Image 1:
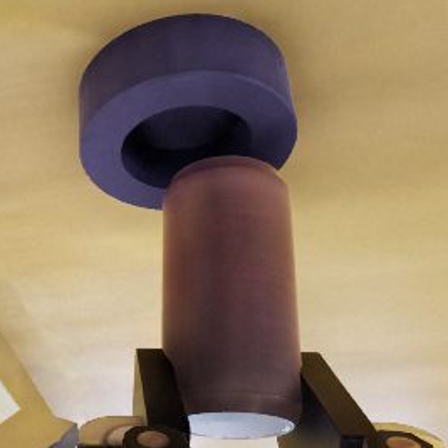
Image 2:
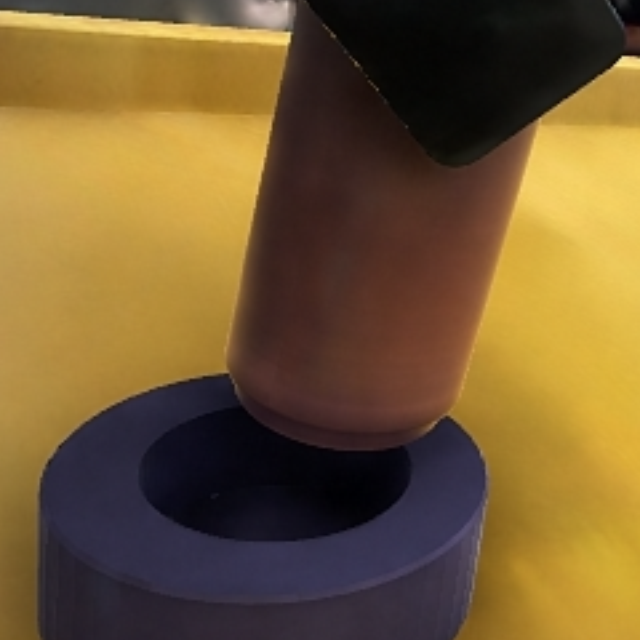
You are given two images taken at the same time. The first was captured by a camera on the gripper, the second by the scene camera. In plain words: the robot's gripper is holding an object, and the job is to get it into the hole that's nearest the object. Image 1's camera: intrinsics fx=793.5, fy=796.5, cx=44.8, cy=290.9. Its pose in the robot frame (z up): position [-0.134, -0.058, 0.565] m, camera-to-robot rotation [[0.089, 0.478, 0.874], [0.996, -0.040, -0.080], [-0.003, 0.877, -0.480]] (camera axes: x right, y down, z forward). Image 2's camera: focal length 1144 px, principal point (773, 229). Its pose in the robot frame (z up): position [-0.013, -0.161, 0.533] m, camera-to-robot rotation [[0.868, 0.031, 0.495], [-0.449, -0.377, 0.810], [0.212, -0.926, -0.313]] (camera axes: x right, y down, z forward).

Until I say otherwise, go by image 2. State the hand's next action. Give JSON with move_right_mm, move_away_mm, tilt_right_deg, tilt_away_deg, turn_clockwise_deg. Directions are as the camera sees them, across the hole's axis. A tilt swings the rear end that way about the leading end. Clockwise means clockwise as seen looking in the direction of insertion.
{"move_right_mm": -5.8, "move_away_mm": -9.6, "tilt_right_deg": -6, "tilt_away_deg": 3, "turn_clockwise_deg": 0}
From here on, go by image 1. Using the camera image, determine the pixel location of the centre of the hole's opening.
(186, 150)
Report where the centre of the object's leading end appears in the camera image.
(225, 184)
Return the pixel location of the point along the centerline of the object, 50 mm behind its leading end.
(231, 406)
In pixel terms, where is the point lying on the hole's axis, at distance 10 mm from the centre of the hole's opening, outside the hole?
(190, 188)
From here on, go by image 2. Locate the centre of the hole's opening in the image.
(281, 465)
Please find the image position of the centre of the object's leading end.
(341, 394)
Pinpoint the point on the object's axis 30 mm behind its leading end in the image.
(397, 171)
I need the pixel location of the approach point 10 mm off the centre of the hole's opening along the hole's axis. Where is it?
(288, 388)
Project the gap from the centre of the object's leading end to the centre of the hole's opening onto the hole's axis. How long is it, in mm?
4 mm
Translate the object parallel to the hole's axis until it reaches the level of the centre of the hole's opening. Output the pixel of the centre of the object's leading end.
(338, 423)
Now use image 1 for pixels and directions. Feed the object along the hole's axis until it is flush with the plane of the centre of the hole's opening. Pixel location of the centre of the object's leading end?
(223, 169)
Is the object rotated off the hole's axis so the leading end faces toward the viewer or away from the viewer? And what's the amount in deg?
toward, 5°
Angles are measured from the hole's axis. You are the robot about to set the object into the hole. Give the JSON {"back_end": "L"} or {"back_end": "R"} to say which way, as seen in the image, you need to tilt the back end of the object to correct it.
{"back_end": "R"}
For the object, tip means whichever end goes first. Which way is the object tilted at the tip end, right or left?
Right
